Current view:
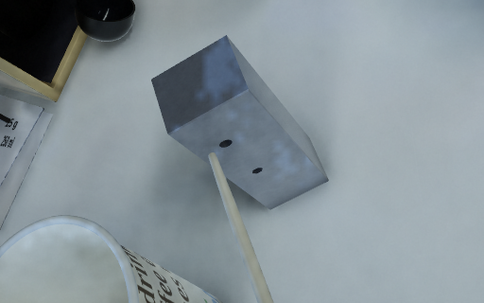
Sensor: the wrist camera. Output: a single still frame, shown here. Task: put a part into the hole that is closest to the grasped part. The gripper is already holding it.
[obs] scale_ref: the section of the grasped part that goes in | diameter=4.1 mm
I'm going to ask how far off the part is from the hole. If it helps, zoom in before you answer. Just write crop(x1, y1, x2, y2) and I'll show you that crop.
crop(180, 110, 280, 210)
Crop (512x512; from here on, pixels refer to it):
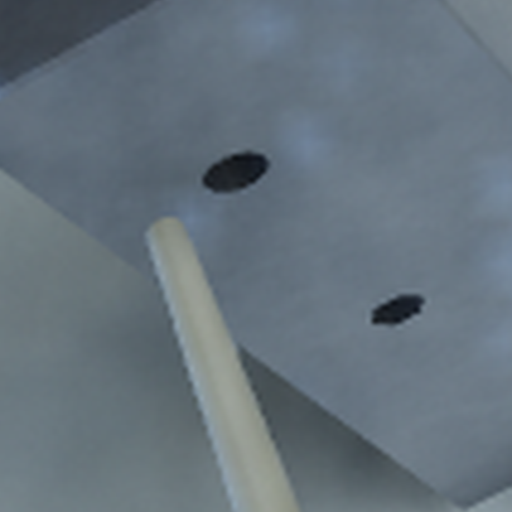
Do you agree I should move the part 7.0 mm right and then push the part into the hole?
No. Tilt the part's rear end 12.0° away from the camera, pivoting on its leading end. Then make that move, and guide it straight in.
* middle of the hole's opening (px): (235, 172)
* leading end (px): (164, 228)
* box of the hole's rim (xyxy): [202, 152, 268, 192]
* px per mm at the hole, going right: 12.1
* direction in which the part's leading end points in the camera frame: [-0.29, -0.70, 0.66]
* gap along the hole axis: 2.9 mm
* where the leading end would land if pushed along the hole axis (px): (154, 200)
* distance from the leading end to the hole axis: 7.0 mm
